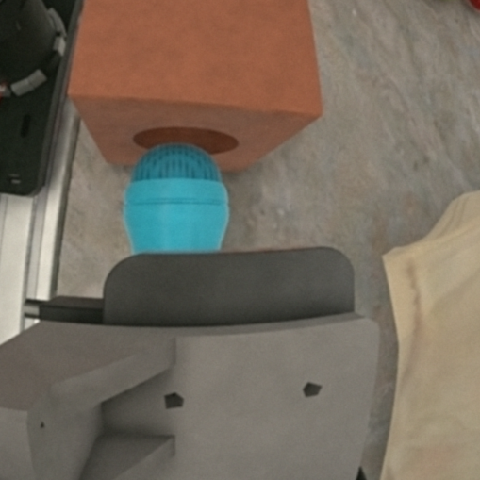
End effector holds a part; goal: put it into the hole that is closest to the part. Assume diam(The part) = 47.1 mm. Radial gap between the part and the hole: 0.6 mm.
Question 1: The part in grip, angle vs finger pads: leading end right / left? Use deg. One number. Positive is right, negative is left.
0
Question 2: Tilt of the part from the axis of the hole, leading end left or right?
Left
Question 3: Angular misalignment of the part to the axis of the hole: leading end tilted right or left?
Left
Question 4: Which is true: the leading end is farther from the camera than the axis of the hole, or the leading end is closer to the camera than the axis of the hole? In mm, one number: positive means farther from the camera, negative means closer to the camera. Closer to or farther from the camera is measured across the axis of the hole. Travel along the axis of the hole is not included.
4.2
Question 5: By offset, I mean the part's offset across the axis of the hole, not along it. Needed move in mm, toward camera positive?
4.2 mm
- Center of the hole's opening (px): (185, 143)
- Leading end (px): (175, 145)
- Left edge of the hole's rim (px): (132, 140)
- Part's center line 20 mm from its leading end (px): (175, 188)
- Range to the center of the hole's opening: 15.7 cm
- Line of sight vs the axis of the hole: 75 deg
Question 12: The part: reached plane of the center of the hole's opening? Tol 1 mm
Yes
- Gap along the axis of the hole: 0.3 mm
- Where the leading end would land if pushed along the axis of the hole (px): (175, 144)
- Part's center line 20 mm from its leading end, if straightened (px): (173, 188)
